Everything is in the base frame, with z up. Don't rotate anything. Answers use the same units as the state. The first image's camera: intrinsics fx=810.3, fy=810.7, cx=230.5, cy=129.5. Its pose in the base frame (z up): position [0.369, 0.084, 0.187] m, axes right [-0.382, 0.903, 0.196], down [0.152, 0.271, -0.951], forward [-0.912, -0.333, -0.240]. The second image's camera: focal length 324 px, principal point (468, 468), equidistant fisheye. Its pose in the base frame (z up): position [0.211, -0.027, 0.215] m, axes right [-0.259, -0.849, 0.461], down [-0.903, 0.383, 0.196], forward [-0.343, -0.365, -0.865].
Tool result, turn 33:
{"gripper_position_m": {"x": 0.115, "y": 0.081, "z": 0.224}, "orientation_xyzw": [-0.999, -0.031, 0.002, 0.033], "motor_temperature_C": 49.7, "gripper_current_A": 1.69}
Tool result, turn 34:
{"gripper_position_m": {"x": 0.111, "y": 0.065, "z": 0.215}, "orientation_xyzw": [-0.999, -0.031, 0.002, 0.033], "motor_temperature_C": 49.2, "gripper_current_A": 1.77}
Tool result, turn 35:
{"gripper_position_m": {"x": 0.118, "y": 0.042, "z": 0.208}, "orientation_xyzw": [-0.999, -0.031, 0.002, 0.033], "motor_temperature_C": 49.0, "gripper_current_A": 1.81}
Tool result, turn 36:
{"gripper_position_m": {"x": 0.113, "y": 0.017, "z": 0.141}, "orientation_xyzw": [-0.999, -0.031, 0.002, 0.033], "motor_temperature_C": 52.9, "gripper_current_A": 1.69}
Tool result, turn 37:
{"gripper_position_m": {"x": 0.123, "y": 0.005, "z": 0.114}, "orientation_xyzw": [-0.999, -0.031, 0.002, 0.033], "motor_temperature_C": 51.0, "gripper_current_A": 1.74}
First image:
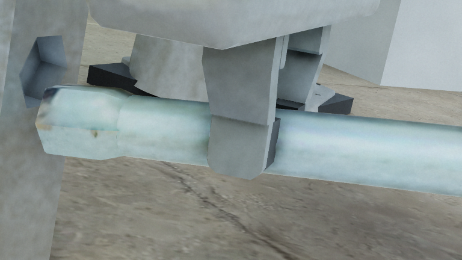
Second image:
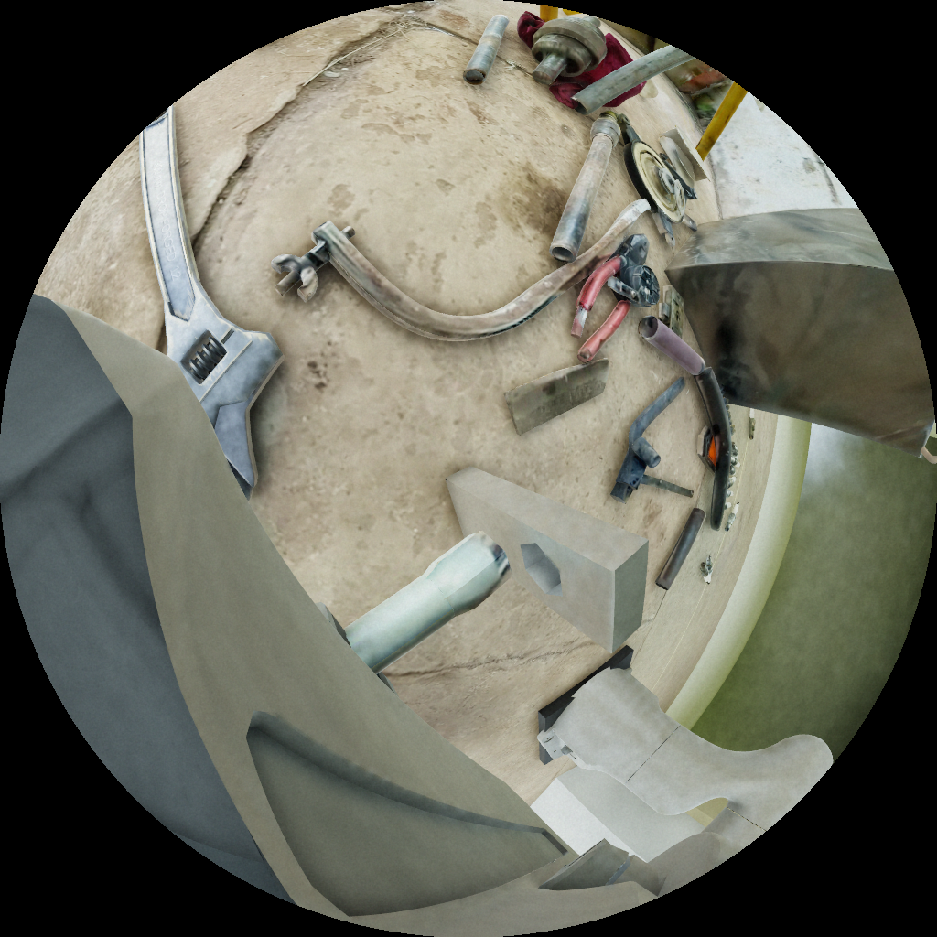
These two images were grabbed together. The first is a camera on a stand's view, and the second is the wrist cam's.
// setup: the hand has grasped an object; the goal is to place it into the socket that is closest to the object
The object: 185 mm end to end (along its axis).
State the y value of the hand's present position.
0.005
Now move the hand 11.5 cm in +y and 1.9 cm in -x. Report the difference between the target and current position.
{"x": -0.019, "y": 0.115, "z": 0.000}
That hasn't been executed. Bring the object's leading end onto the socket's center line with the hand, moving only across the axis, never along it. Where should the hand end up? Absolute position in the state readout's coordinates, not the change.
{"x": 0.110, "y": 0.005, "z": 0.126}
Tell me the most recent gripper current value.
1.74 A
